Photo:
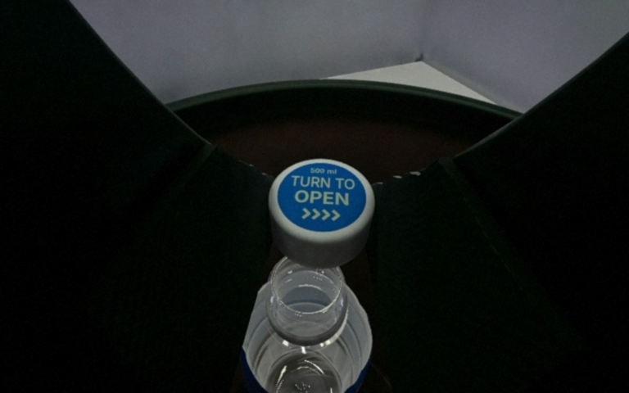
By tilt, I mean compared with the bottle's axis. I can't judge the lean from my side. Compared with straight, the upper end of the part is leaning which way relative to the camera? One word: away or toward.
toward
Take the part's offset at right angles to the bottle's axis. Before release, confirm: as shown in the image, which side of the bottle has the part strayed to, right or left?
Right
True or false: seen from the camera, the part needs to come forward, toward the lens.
True
